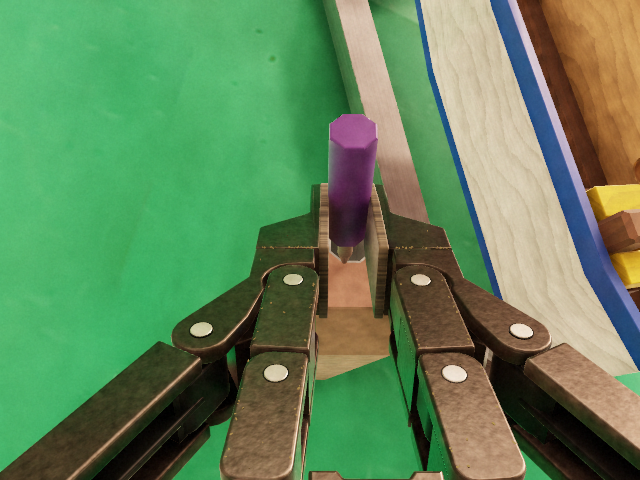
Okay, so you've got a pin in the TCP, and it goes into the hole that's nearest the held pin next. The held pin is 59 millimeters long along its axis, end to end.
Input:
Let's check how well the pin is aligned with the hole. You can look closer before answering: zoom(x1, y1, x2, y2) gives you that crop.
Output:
zoom(260, 160, 440, 340)
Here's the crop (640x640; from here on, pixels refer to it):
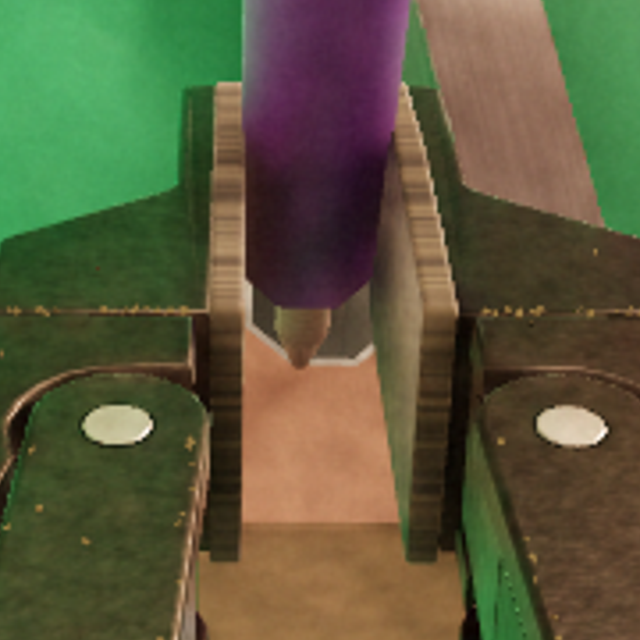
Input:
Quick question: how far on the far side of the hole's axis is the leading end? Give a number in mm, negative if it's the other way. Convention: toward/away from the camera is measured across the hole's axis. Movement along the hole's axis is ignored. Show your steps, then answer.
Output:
Leading end at [299, 361], hole at [322, 301]
Gap along the axis ≈ 0.4 mm
Pushed straight in, it lands at [299, 364]
Its miss has a component of 64.7 px nearer to the camera
Scale that way ≈ 9.14 px/mm
Offset = 64.7 / 9.14 = 7.1 mm
Final answer: -7.1
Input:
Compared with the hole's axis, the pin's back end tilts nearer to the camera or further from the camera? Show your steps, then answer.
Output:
If it were straight, the pin would be seen about 36° from end-on
It's seen about 31° from end-on
Its back end leans 36 - 31 = 5° nearer to the camera, so its leading end points further from the camera
Final answer: Nearer
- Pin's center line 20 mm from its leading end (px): [308, 233]
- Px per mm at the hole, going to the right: 11.2
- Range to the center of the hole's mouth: 19.1 cm
